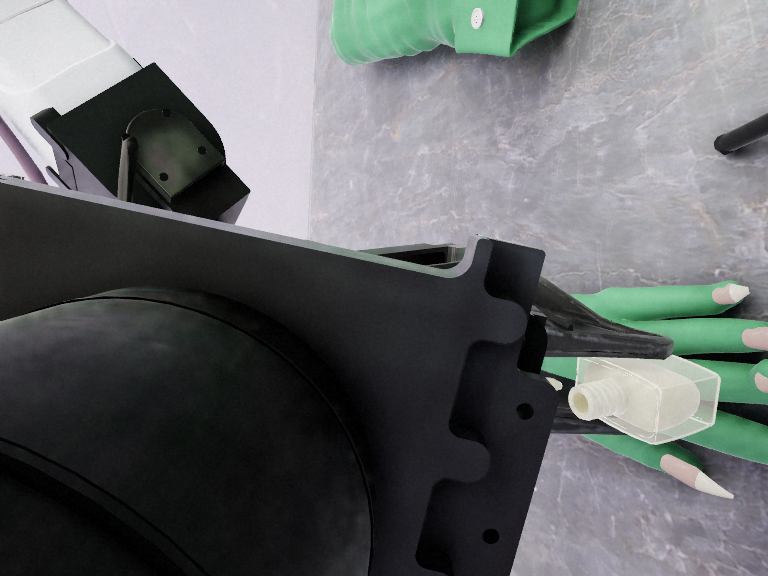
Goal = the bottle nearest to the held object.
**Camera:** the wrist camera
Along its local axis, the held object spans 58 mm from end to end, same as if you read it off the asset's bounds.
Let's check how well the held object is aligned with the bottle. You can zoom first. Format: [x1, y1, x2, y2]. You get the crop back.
[510, 340, 610, 440]
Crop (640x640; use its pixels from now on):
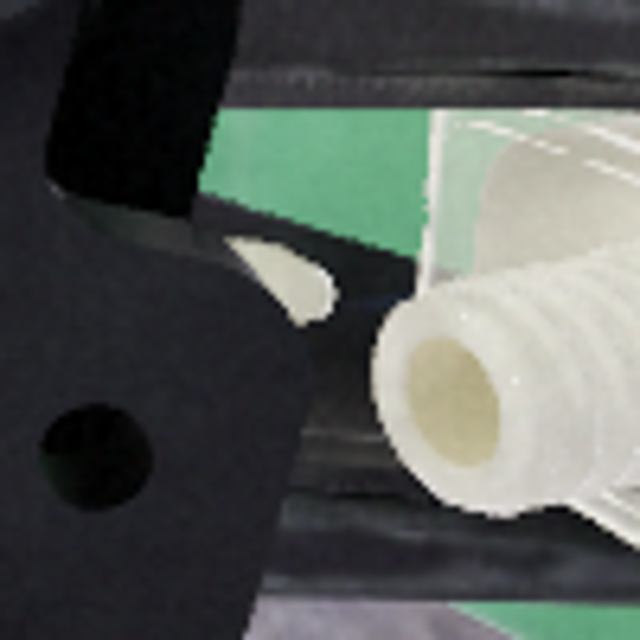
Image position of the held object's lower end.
(322, 292)
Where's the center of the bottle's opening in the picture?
(447, 402)
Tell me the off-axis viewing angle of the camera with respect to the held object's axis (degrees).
53
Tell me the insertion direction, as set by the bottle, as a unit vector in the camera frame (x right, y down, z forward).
[0.91, -0.05, 0.42]
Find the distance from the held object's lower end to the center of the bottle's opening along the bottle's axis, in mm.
3.4
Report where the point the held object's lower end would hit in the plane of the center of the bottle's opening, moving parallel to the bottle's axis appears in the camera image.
(373, 284)
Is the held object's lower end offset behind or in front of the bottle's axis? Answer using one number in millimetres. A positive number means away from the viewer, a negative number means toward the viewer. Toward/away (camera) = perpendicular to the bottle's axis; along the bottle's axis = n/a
+3.3
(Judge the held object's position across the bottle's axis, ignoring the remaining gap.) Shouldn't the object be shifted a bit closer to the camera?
Yes
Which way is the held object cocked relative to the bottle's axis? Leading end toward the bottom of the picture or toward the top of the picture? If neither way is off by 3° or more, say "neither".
Down
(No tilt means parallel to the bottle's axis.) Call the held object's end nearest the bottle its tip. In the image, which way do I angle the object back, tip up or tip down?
Tip up
